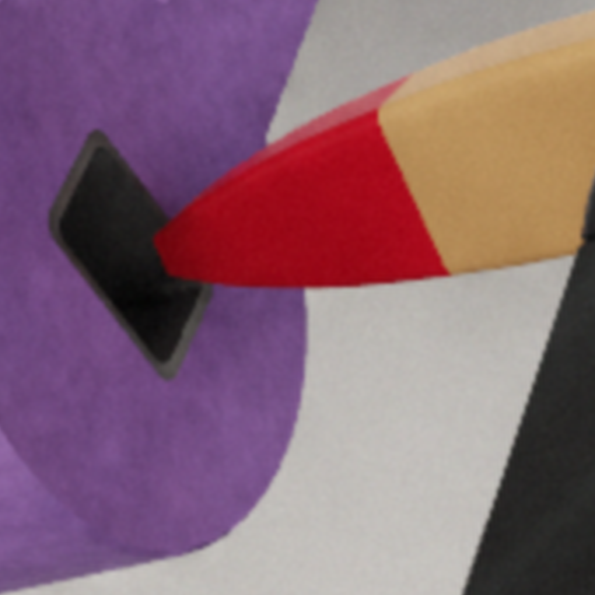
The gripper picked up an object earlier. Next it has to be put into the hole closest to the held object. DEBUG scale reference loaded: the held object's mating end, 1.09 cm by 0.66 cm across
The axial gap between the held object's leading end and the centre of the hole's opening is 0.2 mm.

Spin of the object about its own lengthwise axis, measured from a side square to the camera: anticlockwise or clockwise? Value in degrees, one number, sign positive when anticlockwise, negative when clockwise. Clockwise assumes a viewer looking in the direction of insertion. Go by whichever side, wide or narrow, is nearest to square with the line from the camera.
17.8

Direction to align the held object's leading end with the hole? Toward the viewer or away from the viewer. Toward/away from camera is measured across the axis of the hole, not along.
toward

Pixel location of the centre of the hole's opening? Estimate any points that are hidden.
[132, 255]

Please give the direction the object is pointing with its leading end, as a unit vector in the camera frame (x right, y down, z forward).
[-0.83, 0.27, 0.49]

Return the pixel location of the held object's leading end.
[174, 244]

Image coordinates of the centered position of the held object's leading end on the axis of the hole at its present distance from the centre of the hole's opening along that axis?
[135, 254]

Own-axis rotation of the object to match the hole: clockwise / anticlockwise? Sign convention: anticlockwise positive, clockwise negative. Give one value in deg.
17.4

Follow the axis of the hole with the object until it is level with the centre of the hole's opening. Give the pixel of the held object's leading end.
[171, 245]

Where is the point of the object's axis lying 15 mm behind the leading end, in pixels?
[368, 192]

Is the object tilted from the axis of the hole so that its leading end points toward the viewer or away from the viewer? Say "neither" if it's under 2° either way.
neither
